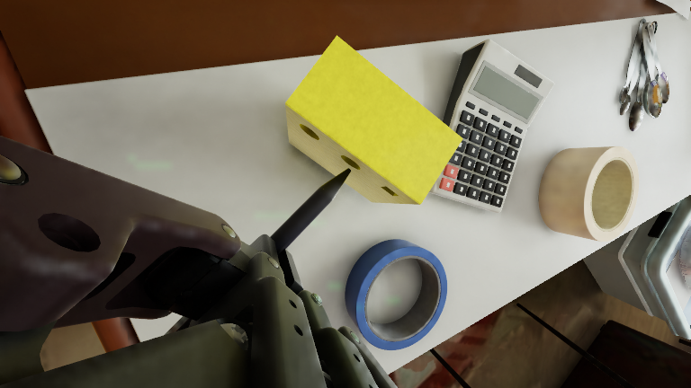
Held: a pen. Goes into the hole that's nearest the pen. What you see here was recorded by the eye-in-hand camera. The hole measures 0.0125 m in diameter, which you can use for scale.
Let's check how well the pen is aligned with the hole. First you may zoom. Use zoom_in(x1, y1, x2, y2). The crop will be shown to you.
zoom_in(290, 150, 390, 250)
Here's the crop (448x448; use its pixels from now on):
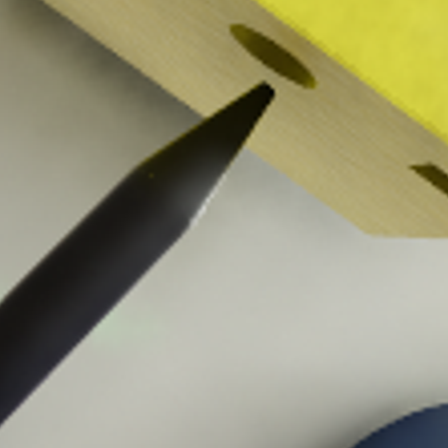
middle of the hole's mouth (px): (273, 56)
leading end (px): (268, 88)
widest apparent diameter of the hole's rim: 107 px
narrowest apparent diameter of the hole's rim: 25 px
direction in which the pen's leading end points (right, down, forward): [0.66, -0.70, 0.27]
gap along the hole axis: 2.3 mm
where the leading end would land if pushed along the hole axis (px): (278, 73)
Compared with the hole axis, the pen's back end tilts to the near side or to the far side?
near side
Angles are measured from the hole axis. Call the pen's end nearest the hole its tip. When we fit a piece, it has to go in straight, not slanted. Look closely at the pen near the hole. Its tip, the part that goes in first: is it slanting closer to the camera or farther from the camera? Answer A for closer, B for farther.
B
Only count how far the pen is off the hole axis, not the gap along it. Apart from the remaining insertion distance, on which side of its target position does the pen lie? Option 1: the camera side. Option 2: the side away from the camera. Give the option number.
2
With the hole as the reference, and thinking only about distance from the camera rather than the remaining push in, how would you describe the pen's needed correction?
Closer to the camera
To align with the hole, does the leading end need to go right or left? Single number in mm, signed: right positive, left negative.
-1.7
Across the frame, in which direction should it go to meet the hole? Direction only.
left
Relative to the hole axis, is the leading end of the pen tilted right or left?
right
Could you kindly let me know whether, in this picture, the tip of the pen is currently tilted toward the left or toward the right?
The tip is tilted toward the right.
